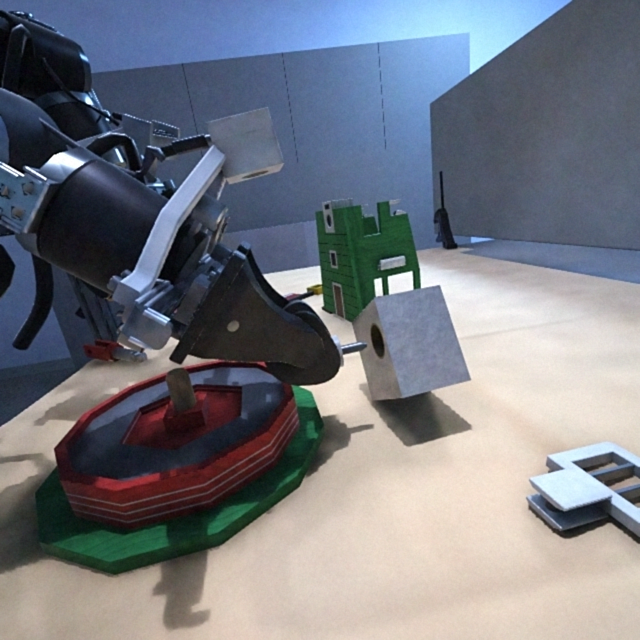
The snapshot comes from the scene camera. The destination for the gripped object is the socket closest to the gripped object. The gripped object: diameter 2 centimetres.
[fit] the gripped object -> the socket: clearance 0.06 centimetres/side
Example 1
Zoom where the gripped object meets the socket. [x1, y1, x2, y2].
[300, 290, 400, 390]
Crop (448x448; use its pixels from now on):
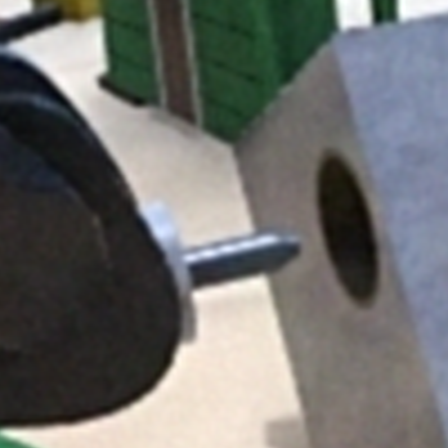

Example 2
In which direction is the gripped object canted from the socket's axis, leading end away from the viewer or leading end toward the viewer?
toward

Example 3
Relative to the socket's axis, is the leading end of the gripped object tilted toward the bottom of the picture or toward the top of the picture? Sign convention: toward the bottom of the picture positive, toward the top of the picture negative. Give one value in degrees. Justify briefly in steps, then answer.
Leading end at (298, 246)
10 mm back along its center line: (229, 261)
If it were straight, that would be at (231, 261)
The difference has a component of 0.2 px toward the bottom of the picture
At about 7.22 px/mm, that's 0.2 / 7.22 = 0.0 mm
Its back end leans asin(0.0 / 10) = 0° that way
So: 0

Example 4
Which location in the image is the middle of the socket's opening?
(346, 228)

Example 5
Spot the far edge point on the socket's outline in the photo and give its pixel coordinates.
(323, 234)

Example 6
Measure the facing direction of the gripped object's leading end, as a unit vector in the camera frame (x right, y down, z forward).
[0.97, -0.21, 0.10]

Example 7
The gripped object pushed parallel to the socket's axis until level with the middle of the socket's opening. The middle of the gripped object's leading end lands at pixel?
(352, 234)
